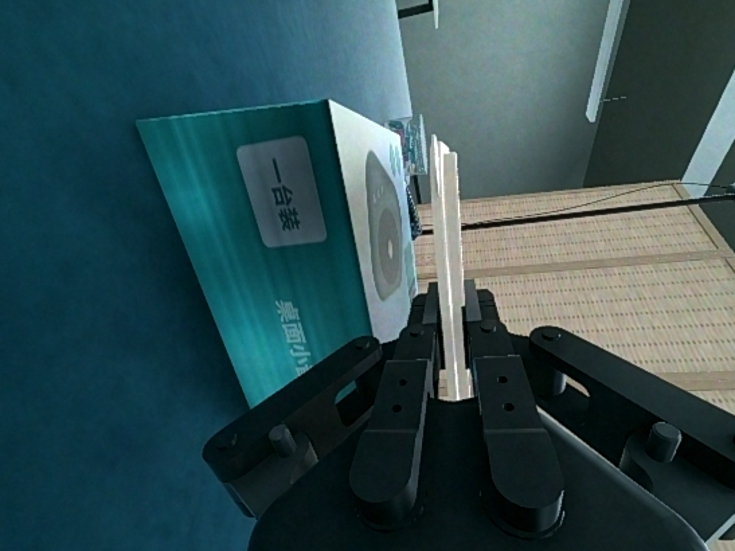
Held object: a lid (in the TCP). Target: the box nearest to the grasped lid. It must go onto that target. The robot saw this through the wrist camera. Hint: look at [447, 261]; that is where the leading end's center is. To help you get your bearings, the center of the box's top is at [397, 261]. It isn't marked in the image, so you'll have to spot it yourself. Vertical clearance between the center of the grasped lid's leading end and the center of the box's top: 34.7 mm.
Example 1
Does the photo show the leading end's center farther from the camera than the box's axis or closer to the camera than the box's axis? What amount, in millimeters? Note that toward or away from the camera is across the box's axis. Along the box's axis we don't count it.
Hard to tell from this view: somewhere between 24 mm closer and 3 mm closer. I'd look again from closer, or from another side.
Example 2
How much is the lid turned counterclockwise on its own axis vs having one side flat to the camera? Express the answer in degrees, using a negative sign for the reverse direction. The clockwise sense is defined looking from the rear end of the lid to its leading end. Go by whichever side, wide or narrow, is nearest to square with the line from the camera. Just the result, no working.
16
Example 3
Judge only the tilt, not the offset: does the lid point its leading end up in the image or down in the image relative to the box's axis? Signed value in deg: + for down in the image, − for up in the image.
0
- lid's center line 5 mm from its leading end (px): [455, 260]
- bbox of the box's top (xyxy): [328, 98, 421, 445]
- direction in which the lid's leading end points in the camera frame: [-0.98, 0.06, 0.19]
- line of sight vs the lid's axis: 88°
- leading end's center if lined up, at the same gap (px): [448, 256]
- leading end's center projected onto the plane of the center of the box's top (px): [393, 266]
